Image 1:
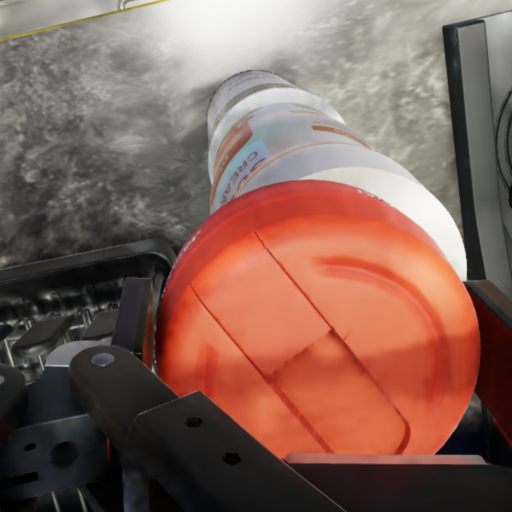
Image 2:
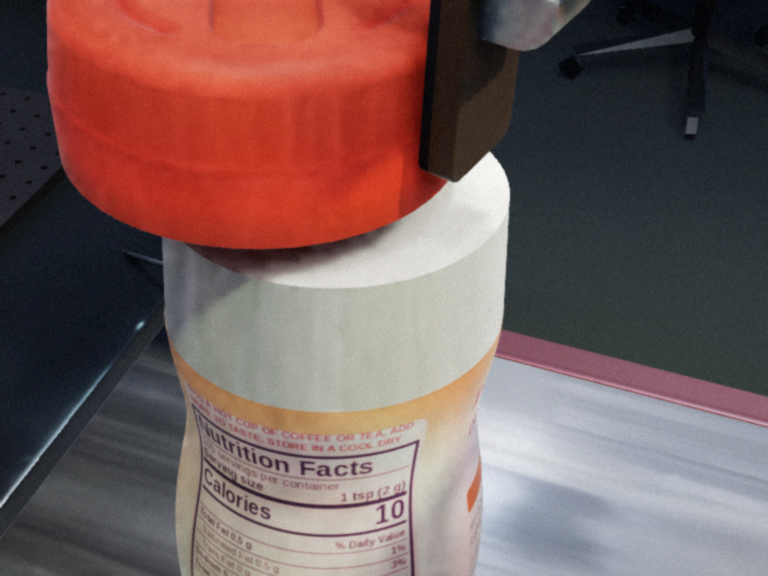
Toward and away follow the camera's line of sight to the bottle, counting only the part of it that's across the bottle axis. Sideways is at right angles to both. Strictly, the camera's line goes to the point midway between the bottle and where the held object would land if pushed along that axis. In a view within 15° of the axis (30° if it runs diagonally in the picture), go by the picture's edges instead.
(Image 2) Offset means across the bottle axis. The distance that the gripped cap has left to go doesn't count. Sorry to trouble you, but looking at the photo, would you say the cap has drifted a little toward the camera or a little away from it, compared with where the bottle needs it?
away
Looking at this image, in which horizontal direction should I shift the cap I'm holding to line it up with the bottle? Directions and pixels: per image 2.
To the right.
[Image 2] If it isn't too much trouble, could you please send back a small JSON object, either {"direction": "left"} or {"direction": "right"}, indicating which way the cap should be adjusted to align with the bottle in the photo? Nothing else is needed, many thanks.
{"direction": "right"}
